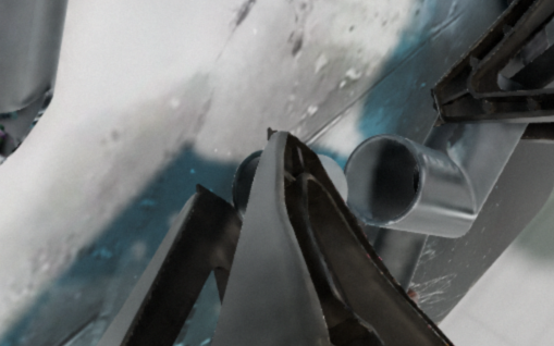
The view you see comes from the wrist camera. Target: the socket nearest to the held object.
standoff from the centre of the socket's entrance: 3.1 cm
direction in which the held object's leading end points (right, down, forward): [0.50, 0.04, 0.86]
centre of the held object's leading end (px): (316, 191)
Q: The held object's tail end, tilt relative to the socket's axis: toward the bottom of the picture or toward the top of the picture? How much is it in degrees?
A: down, 6°
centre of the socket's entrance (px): (381, 179)
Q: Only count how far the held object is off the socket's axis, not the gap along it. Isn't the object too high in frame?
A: No
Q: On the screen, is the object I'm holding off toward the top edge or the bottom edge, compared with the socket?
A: bottom
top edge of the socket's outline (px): (391, 139)
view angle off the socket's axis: 30°
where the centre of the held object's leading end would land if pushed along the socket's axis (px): (375, 204)
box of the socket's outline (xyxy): [346, 138, 418, 220]
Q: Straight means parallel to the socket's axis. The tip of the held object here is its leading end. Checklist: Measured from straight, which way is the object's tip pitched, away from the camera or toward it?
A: The tip is pitched 6° away from the camera.
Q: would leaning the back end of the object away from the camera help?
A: yes
